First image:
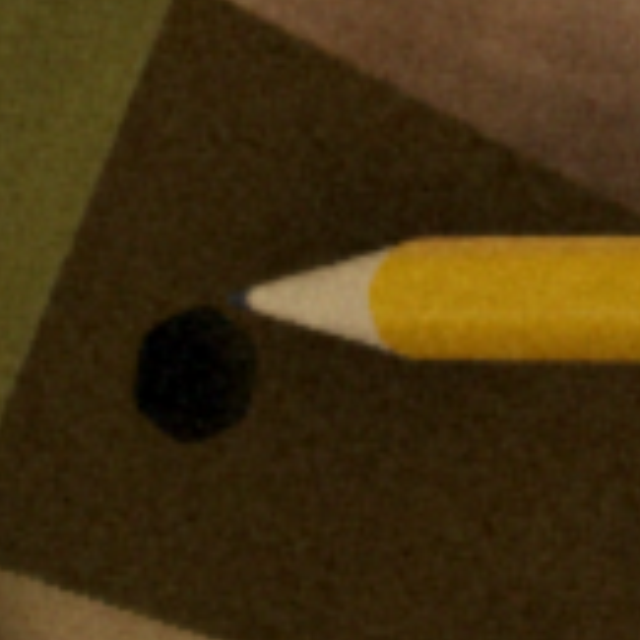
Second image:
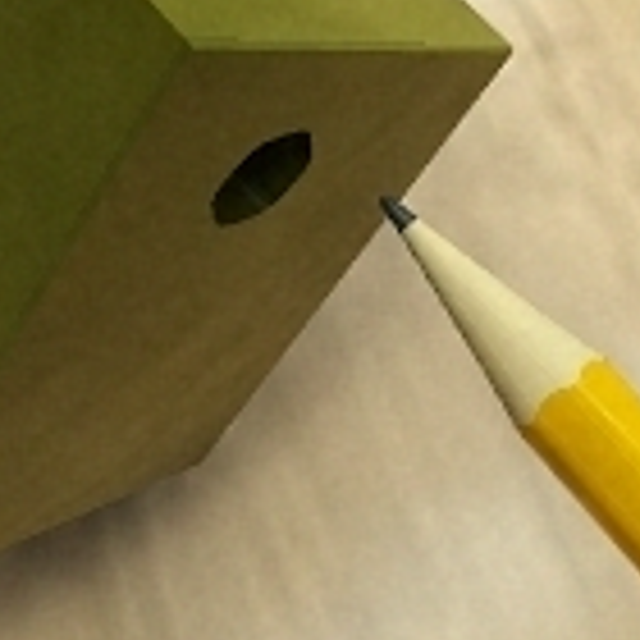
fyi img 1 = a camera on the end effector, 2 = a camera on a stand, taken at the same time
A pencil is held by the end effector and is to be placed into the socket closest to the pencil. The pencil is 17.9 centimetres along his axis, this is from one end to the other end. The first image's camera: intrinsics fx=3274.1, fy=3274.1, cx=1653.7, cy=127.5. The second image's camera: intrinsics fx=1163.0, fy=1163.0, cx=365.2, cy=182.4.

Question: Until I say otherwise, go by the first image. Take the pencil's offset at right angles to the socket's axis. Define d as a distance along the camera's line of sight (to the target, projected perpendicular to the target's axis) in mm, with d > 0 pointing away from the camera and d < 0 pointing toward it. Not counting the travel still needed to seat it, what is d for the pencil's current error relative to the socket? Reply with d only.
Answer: -2.3
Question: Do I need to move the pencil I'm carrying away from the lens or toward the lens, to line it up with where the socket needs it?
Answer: I need to move it away from the lens.
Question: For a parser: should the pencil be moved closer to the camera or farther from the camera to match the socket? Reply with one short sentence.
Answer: It should be moved farther from the camera.
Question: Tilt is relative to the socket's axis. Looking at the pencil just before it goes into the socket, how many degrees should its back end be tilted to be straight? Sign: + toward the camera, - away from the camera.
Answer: +3°
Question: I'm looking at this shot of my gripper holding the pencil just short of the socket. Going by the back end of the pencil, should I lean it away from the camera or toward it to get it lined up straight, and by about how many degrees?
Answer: Toward the camera, 3°
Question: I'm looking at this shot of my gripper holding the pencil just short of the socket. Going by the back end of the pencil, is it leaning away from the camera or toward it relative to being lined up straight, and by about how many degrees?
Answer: Away from the camera, 3°
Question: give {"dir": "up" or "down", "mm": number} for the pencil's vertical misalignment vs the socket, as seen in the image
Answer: {"dir": "up", "mm": 5.1}
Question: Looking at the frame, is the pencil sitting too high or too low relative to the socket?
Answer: Too high
